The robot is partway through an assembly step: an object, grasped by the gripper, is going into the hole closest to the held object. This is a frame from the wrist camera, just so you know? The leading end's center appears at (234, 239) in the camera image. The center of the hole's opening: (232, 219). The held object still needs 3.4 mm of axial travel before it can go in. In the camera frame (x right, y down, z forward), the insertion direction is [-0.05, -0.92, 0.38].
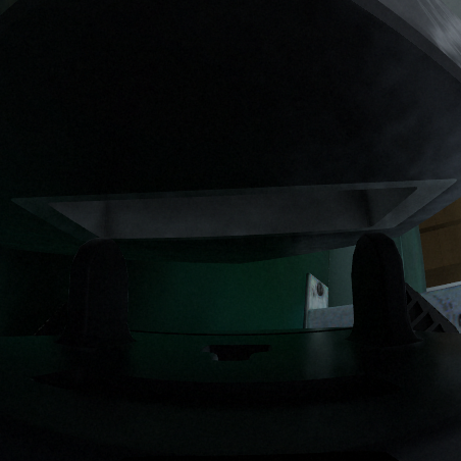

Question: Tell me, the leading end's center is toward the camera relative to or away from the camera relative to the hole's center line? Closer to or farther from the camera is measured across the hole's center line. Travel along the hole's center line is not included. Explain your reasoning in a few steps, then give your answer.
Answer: Leading end at (234, 239), hole at (232, 219)
Gap along the axis ≈ 3.4 mm
Pushed straight in, it lands at (233, 223)
Its miss has a component of 4.5 px away from the camera
Scale that way ≈ 1.35 px/mm
Offset = 4.5 / 1.35 = 3.3 mm
Answer: Away
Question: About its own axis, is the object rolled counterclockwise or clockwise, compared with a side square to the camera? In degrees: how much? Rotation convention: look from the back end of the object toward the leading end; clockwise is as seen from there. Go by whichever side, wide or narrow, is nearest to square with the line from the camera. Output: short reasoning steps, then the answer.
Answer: Across its leading end, its midline runs from (96, 238) to (379, 233)
Square to the camera, that would run from (92, 236) to (376, 235)
So it's rolled about 4° counterclockwise
Answer: Counterclockwise, 4°
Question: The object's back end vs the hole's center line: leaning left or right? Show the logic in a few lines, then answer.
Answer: Leading end at (234, 239)
20 mm back along its center line: (235, 335)
If it were straight, that would be at (238, 335)
The difference has a component of 2.8 px left
At about 5.03 px/mm, that's 2.8 / 5.03 = 0.6 mm
Its back end leans asin(0.6 / 20) = 2° that way, so its leading end points right
Answer: Left
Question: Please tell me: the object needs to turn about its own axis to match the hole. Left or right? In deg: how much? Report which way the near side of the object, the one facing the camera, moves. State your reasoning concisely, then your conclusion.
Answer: Across its leading end, its midline runs from (96, 238) to (379, 233)
Matched to the hole, that would run from (95, 238) to (378, 234)
So it's rolled about 1° left
Answer: Right, 1°
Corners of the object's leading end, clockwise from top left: (87, 233), (387, 227), (372, 238), (105, 243)
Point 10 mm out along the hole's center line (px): (234, 268)
